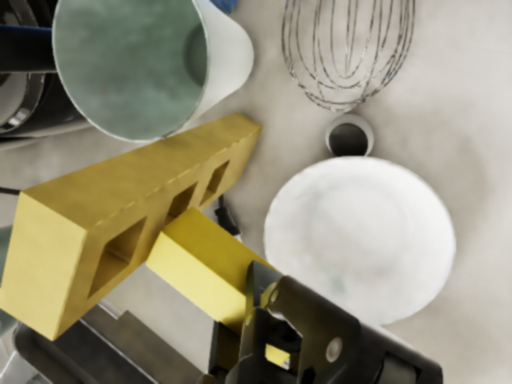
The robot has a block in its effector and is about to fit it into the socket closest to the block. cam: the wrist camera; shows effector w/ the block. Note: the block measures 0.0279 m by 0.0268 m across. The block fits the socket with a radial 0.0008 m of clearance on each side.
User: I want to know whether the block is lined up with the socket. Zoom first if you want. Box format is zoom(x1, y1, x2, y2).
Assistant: zoom(100, 130, 290, 320)
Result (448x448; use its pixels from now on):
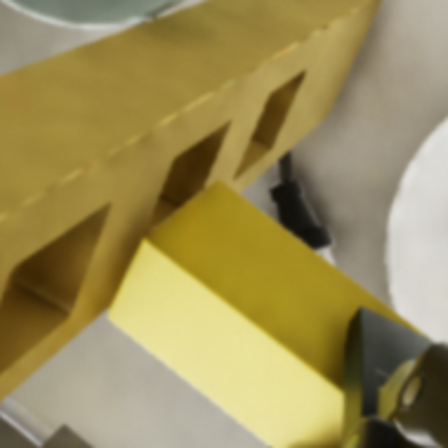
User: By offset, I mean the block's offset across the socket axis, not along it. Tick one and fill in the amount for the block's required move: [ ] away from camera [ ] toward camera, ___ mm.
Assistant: Away from camera, 5 mm
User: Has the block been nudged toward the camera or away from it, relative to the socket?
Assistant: Toward it
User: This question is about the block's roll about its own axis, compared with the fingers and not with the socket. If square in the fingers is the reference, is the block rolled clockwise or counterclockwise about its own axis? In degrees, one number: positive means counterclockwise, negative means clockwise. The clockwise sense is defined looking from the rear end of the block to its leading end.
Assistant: 14
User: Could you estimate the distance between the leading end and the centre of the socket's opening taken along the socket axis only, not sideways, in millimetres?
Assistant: 3
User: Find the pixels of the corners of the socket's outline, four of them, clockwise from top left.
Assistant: [173, 158], [232, 118], [192, 215], [131, 265]
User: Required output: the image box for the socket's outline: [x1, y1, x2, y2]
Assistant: [131, 118, 232, 265]
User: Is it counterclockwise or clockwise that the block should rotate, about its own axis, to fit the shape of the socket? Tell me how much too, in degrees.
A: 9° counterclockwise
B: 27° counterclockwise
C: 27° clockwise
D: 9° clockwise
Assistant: D
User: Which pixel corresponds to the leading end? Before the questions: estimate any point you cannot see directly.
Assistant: [162, 245]
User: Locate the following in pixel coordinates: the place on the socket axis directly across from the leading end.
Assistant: [197, 197]
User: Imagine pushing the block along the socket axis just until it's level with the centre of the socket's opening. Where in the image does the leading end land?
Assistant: [148, 237]
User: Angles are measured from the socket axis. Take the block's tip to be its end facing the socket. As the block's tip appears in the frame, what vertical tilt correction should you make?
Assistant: Tip tilted down
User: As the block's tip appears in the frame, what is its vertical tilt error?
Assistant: Tip tilted up
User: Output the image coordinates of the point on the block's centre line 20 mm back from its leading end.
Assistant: [234, 301]
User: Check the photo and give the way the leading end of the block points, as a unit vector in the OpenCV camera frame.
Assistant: [-0.80, -0.59, 0.11]
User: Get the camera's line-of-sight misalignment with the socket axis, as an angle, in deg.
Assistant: 76
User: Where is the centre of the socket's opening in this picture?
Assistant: [184, 189]
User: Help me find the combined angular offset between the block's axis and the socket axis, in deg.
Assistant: 7
